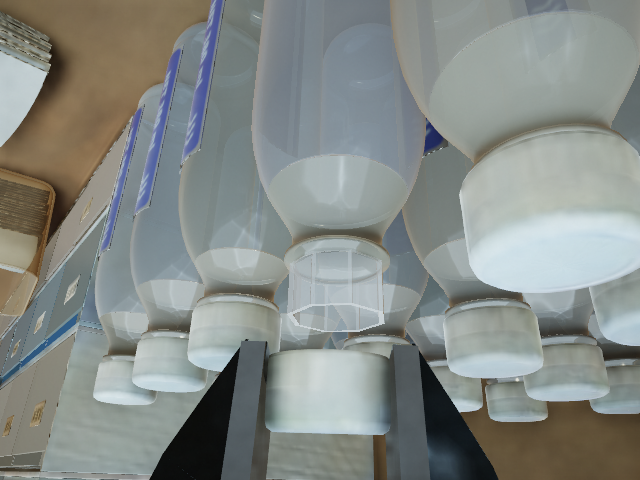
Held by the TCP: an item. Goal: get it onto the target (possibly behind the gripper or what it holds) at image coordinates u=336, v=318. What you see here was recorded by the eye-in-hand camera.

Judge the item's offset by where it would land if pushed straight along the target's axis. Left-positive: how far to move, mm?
-2.0 mm

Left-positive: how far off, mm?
2.0 mm

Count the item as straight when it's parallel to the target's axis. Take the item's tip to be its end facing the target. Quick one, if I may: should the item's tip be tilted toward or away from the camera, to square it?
Away

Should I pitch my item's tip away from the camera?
Yes.

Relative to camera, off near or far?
Far
